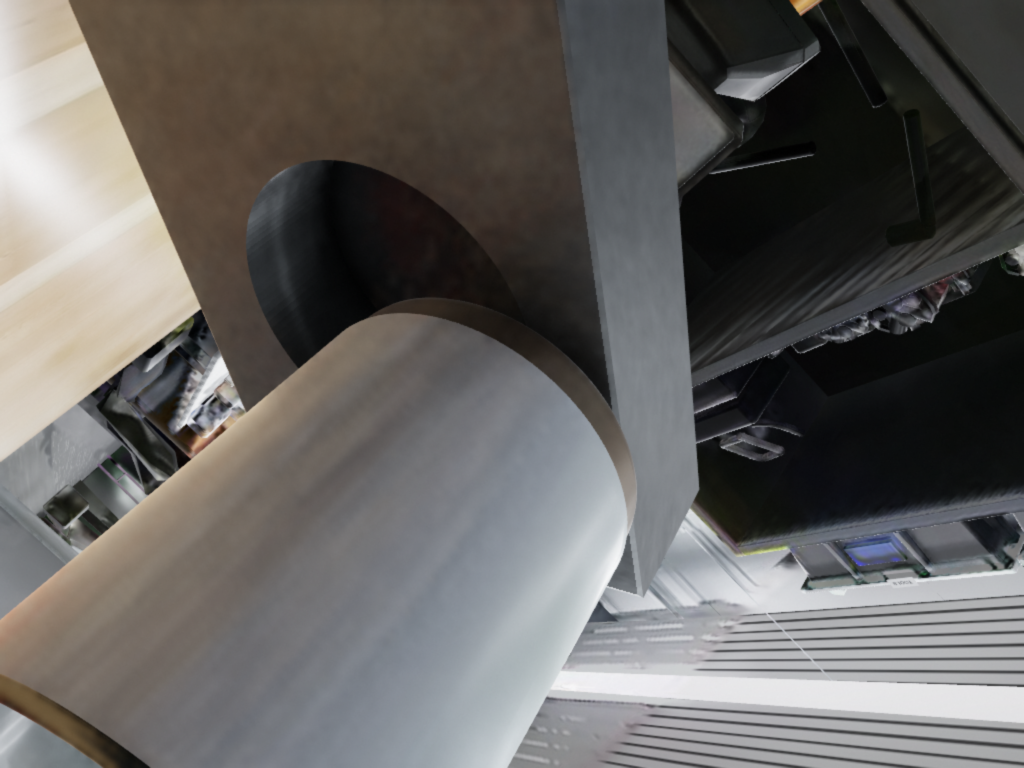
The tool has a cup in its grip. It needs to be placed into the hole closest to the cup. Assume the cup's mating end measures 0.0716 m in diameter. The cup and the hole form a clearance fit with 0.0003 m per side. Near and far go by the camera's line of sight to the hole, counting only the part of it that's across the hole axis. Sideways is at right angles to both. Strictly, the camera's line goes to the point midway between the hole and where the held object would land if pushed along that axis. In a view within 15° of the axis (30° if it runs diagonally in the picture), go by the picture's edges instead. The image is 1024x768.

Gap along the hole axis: 6.7 mm
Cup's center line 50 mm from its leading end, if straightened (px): (341, 623)
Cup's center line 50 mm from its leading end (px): (341, 617)

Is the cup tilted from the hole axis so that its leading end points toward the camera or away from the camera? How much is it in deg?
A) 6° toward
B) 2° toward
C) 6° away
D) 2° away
D

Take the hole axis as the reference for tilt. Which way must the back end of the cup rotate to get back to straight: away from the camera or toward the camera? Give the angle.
Away from the camera, 2°
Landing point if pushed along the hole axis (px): (503, 419)

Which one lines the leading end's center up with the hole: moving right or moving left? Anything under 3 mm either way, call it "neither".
Left

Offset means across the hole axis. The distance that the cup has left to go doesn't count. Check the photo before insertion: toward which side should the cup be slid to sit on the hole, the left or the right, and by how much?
The left, 32.2 mm

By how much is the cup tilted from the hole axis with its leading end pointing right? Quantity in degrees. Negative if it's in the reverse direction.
1
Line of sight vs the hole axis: 51°
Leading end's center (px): (487, 439)
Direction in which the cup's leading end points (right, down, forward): [0.47, -0.56, 0.69]
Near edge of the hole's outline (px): (459, 220)
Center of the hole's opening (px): (383, 322)
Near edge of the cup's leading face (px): (578, 357)
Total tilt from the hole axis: 2°
